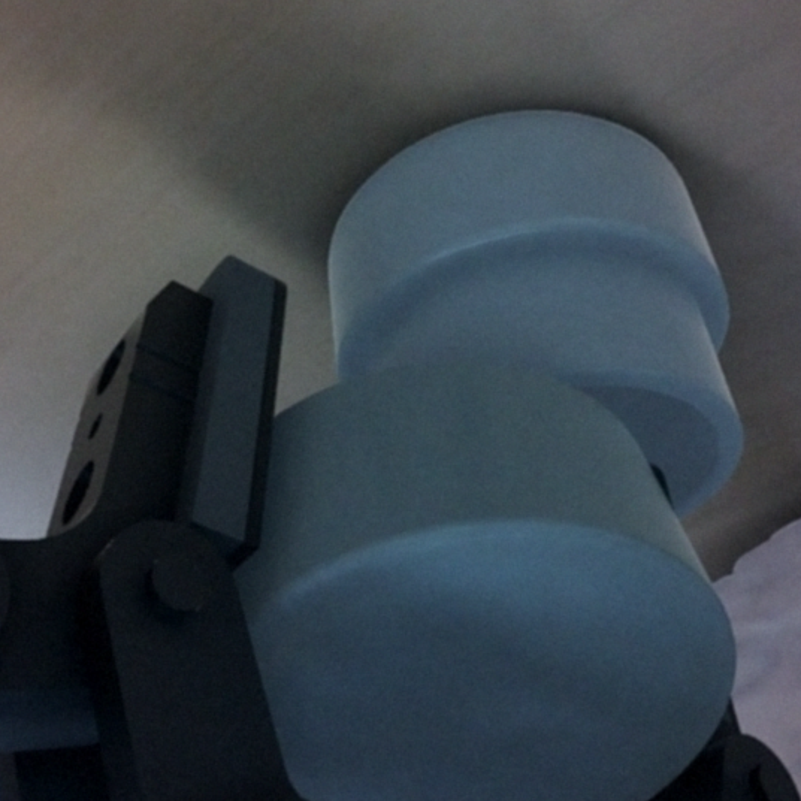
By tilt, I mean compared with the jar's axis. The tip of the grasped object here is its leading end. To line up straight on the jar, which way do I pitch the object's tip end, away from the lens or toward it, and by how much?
Toward the lens, 16°
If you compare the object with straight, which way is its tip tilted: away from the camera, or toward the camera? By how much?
Away from the camera, 16 degrees
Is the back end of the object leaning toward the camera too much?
Yes
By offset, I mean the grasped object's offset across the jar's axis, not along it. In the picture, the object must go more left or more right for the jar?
More right
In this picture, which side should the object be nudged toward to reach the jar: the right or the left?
It should be nudged toward the right.
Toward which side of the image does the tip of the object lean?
Left
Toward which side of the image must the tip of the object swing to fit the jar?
Right
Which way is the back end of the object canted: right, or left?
It's canted right.
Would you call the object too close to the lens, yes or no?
Yes
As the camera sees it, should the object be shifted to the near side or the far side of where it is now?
the far side
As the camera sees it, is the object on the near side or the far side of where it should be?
the near side
